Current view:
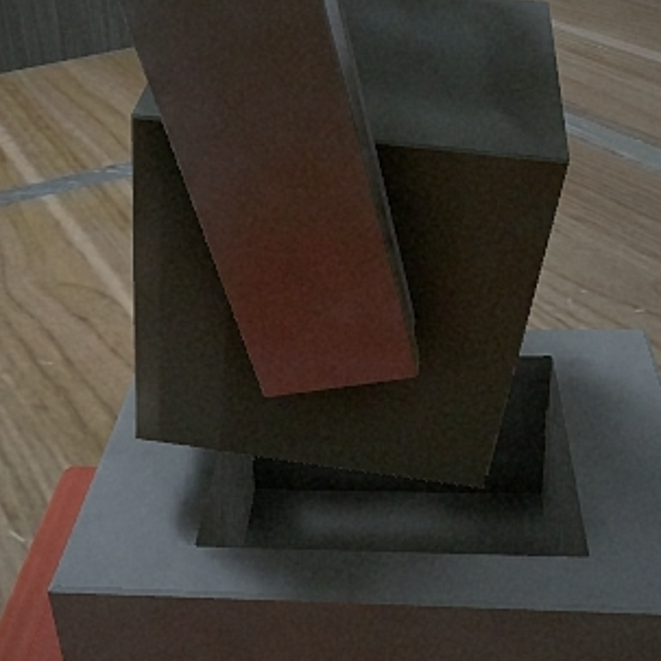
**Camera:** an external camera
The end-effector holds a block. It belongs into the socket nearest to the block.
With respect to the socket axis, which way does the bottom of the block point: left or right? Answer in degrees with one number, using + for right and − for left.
-8
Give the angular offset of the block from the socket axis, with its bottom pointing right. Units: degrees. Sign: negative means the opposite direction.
-8
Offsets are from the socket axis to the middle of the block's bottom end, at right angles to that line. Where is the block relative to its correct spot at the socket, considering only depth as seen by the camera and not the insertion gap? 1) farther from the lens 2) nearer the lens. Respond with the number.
1
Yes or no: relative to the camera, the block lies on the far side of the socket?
Yes
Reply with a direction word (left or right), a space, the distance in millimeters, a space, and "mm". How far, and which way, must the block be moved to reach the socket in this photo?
right 10.9 mm
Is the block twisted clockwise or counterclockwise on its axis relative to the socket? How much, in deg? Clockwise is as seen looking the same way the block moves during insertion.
Clockwise, 1°
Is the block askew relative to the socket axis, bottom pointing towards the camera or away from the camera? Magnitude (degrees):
Away, 7°
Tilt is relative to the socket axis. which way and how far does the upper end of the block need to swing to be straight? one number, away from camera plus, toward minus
+7°
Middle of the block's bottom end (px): (323, 360)
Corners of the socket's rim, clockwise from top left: (243, 357), (552, 355), (589, 557), (194, 546)
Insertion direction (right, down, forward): [0.10, 0.83, 0.54]
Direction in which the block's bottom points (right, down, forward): [-0.02, 0.76, 0.65]
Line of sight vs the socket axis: 56°
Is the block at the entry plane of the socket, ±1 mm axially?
No
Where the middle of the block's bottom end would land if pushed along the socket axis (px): (326, 428)
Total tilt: 10°
